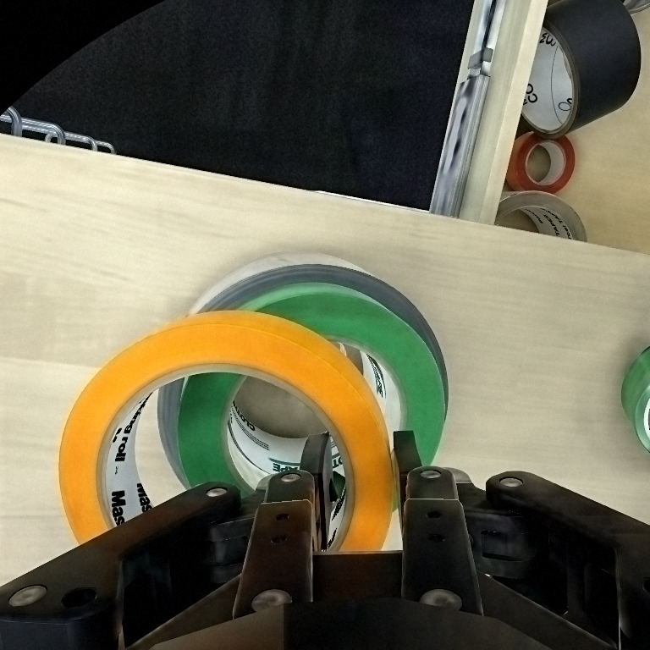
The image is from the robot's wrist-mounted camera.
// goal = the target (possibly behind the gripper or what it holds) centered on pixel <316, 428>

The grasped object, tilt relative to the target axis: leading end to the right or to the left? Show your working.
Leading end at [240, 457]
10 mm back along its center line: [233, 470]
If it were straight, that would be at [240, 471]
The difference has a component of 6.6 px to the left
At about 3.03 px/mm, that's 6.6 / 3.03 = 2.2 mm
Its tail end leans asin(2.2 / 10) = 13° that way, so its leading end points to the right
Final answer: right

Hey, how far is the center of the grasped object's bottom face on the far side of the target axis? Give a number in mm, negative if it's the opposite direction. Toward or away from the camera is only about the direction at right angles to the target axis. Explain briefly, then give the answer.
Leading end at [240, 457], target at [316, 428]
Gap along the axis ≈ 33.8 mm
Pushed straight on, it lands at [239, 418]
Its miss has a component of 26.4 px nearer to the camera
Scale that way ≈ 2.19 px/mm
Offset = 26.4 / 2.19 = 12.1 mm
Final answer: -12.1

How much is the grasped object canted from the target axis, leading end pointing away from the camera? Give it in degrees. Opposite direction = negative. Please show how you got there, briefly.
Leading end at [240, 457]
10 mm back along its center line: [233, 470]
If it were straight, that would be at [240, 471]
The difference has a component of 1.9 px nearer to the camera
At about 2.68 px/mm, that's 1.9 / 2.68 = 0.7 mm
Its tail end leans asin(0.7 / 10) = 4° that way, so its leading end points further from the camera
Final answer: +4

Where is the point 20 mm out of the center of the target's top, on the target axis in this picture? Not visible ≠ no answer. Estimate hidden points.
[324, 450]

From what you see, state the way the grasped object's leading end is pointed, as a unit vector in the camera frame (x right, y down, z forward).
[0.06, -0.21, 0.98]

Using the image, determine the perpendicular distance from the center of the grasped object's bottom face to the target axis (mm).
33.2 mm
